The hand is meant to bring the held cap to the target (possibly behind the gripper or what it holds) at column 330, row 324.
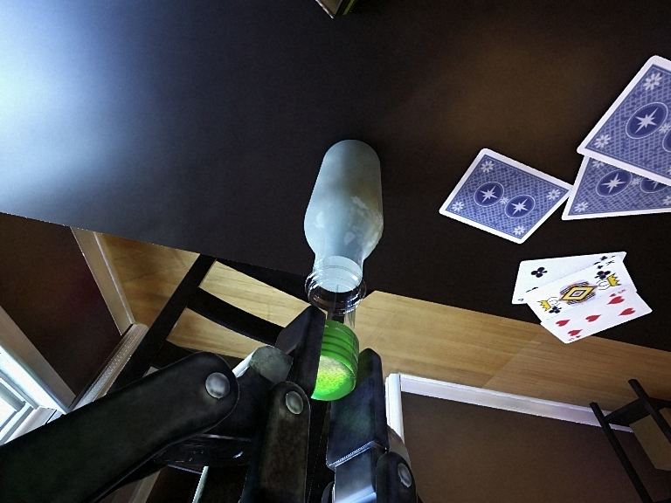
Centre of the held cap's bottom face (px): (327, 342)
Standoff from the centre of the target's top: 8.3 mm
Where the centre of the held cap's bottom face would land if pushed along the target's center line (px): (329, 325)
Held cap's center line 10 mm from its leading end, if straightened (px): (324, 365)
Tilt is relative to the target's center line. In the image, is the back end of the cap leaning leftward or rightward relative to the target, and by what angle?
Leftward, 2°
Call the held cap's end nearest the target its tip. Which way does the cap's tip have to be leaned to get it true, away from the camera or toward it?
Toward
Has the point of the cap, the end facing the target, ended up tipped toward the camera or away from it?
Away from it
